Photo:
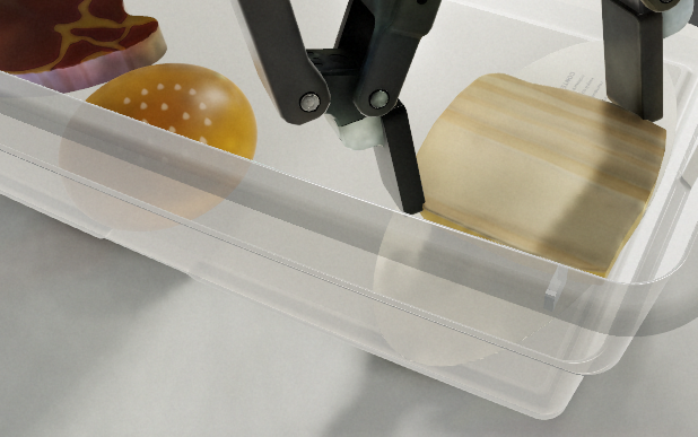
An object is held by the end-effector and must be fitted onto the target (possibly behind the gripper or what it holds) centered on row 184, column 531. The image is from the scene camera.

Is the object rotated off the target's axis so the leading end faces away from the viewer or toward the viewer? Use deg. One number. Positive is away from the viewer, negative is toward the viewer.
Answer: -0.1

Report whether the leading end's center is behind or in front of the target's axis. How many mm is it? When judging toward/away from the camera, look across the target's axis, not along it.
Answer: 8 mm in front

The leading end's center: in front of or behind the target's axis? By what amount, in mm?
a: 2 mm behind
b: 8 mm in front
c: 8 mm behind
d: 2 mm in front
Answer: b

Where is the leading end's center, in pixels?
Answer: (533, 176)

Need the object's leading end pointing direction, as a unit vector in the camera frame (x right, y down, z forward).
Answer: [0.13, 0.57, 0.81]

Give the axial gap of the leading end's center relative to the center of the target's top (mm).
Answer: 15

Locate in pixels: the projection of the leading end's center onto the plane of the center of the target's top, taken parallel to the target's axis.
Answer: (531, 205)

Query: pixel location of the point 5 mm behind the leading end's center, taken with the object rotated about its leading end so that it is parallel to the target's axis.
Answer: (534, 166)

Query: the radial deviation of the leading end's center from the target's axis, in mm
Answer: 8

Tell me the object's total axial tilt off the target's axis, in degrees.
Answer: 0.1
